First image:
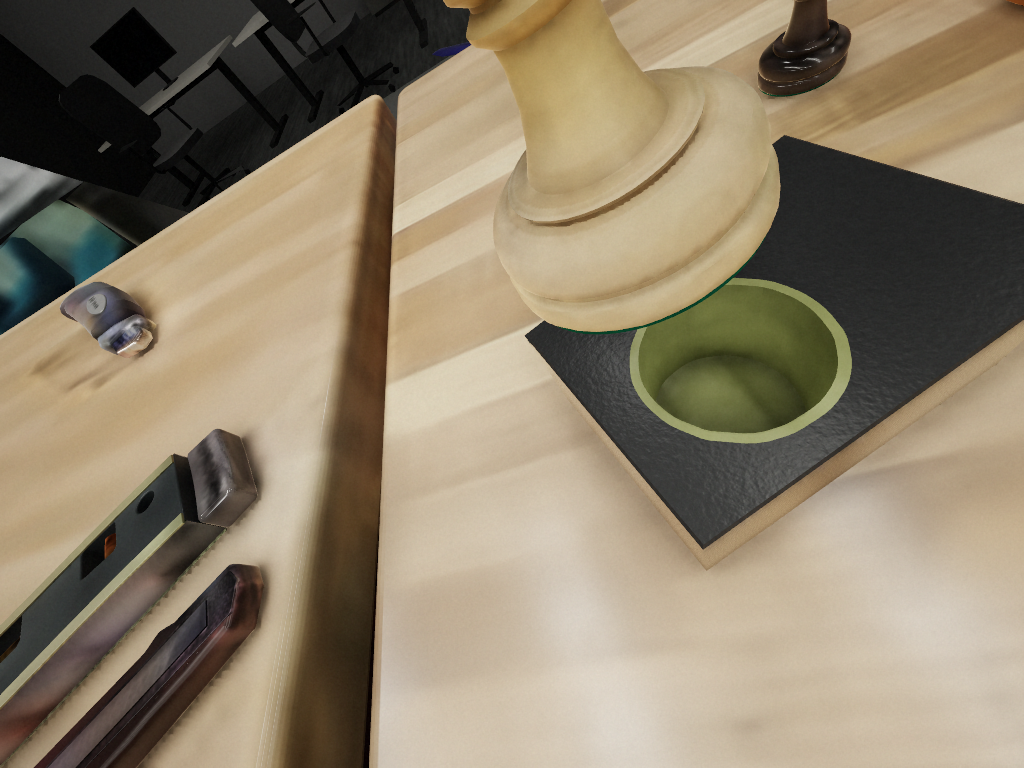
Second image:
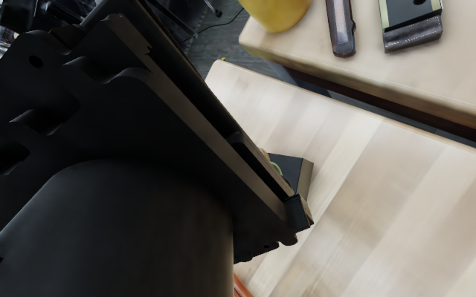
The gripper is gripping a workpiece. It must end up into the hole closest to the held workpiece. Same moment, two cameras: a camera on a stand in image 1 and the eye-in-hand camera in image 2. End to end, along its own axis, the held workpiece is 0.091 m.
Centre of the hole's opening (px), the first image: [727, 352]
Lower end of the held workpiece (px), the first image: [629, 233]
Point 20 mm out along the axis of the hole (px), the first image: [731, 280]
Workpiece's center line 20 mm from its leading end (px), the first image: [558, 60]
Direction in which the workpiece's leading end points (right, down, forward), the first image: [0.52, 0.46, 0.72]
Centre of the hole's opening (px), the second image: [267, 177]
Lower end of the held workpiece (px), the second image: [255, 162]
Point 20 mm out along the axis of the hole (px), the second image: [257, 175]
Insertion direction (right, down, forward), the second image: [0.58, 0.19, 0.79]
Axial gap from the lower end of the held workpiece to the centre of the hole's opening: 36.6 mm
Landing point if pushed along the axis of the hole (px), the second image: [272, 167]
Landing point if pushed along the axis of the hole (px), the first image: [661, 376]

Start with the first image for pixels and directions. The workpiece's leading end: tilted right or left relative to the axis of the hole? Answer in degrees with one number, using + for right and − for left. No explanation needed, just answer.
+8

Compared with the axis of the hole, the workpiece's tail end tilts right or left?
Left

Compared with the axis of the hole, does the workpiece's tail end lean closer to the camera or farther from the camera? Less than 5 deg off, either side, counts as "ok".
ok

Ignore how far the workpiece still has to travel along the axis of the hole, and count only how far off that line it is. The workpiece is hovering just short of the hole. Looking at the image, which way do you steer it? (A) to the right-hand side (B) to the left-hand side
A

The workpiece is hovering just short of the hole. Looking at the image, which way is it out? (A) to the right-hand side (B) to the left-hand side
B

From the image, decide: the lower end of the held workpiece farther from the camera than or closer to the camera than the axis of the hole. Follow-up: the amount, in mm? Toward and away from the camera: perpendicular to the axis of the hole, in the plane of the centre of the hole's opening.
Closer, 4.2 mm

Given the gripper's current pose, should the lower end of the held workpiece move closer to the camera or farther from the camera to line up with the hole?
Farther

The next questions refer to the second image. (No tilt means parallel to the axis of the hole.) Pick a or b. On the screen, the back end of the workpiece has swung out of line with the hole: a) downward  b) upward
b

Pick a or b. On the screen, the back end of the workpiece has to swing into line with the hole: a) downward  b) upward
a
